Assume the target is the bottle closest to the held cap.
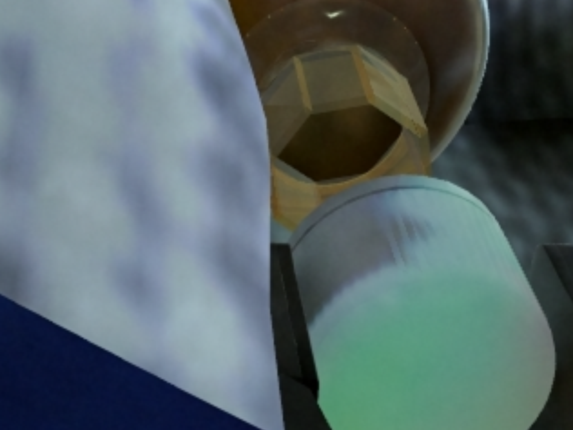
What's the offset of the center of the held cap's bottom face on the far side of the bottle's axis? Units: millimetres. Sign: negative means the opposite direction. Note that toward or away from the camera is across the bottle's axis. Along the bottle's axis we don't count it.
2
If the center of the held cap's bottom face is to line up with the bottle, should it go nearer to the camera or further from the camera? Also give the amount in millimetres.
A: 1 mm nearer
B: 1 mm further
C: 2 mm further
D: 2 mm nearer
D
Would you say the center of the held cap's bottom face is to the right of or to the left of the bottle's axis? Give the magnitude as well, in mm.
2 mm right
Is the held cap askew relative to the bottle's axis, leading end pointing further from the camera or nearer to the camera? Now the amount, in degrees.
4° nearer
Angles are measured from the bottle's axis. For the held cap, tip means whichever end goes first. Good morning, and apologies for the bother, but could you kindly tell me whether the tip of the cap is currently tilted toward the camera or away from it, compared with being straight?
Toward
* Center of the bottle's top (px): (348, 176)
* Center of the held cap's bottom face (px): (390, 279)
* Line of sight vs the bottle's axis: 25°
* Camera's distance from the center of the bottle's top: 20.4 cm
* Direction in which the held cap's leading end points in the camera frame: [0.00, -0.58, 0.82]
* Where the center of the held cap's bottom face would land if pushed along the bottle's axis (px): (364, 185)
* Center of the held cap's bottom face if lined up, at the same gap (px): (372, 269)
